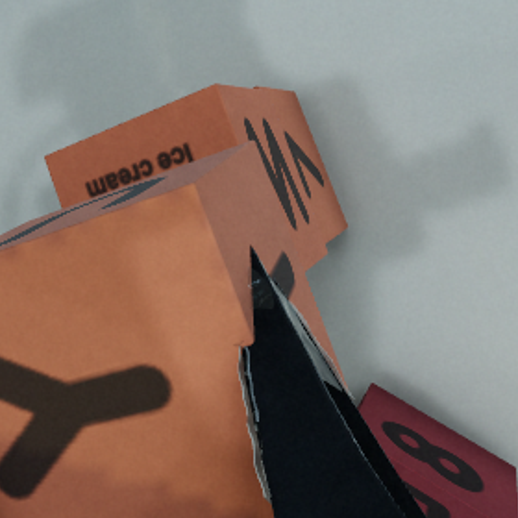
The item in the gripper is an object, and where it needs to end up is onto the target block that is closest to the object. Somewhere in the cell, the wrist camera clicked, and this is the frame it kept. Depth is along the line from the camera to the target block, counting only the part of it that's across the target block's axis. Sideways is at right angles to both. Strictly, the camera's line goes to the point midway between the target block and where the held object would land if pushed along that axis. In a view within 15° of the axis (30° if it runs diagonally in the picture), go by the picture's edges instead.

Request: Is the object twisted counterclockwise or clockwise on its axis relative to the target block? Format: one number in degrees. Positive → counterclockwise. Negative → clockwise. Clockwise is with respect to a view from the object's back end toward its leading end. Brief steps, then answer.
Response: Across its leading end, its midline runs from (134, 182) to (225, 420)
Matched to the target block, that would run from (132, 183) to (227, 419)
So it's rolled about 1° clockwise
Answer: -1
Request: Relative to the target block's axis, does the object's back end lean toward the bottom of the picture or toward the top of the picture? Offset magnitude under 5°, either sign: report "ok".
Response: Down
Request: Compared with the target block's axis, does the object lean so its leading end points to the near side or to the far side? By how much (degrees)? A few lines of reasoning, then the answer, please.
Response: Leading end at (179, 301)
30 mm back along its center line: (134, 357)
If it were straight, that would be at (116, 338)
The difference has a component of 8.9 px to the near side
At about 5.57 px/mm, that's 8.9 / 5.57 = 1.6 mm
Its back end leans asin(1.6 / 30) = 3° that way, so its leading end points to the far side
Answer: Far side, 3°
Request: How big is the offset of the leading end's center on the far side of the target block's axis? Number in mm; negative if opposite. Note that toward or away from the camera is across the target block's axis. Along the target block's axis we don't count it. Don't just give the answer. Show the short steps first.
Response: Leading end at (179, 301), target block at (159, 216)
Gap along the axis ≈ 37.5 mm
Pushed straight on, it lands at (234, 270)
Its miss has a component of 48.3 px to the near side
Scale that way ≈ 3.96 px/mm
Offset = 48.3 / 3.96 = 12.2 mm
Answer: -12.2
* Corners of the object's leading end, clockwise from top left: (25, 221), (254, 139), (349, 390), (113, 447)
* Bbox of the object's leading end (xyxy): [25, 139, 349, 447]
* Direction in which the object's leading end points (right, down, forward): [0.31, -0.15, 0.94]
